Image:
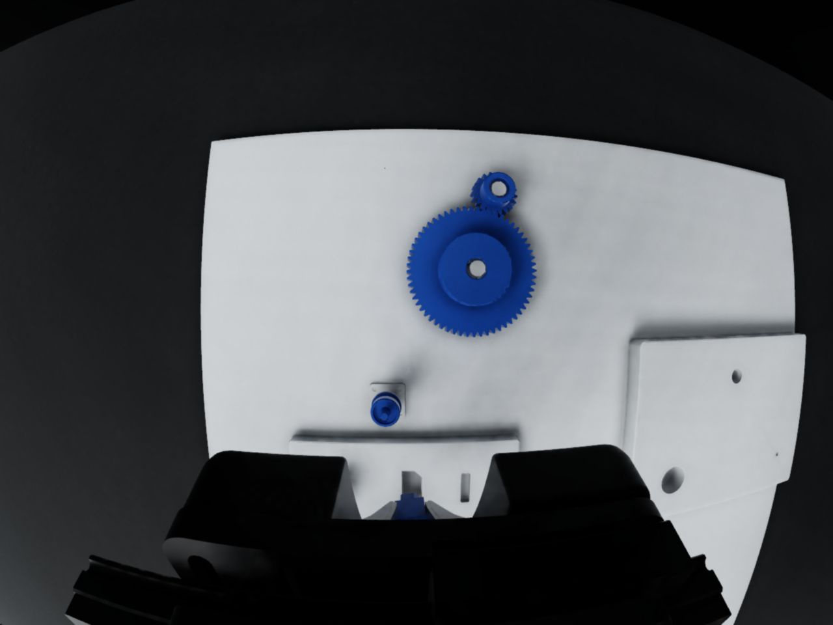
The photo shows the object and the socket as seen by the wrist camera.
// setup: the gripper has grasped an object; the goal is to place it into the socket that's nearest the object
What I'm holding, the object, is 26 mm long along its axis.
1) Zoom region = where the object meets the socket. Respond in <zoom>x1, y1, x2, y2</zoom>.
<zoom>350, 440, 450, 540</zoom>
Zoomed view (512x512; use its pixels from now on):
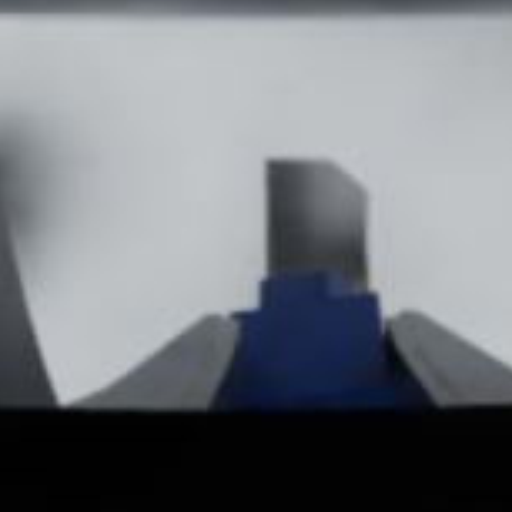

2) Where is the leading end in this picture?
x=321, y=356

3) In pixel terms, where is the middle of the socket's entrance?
x=318, y=245

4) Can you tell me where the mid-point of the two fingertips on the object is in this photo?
x=303, y=357

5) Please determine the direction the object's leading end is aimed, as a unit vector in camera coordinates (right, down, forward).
[-0.03, -0.01, 1.00]

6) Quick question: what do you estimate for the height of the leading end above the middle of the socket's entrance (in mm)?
30 mm

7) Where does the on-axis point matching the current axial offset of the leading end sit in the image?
x=323, y=381

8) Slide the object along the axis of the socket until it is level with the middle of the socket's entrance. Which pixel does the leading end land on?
x=316, y=223

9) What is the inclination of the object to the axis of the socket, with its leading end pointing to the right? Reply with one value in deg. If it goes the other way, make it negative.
0

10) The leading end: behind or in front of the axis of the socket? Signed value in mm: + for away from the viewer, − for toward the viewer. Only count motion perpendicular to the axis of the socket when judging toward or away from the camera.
-2

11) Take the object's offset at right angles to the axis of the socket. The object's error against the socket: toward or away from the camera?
Toward
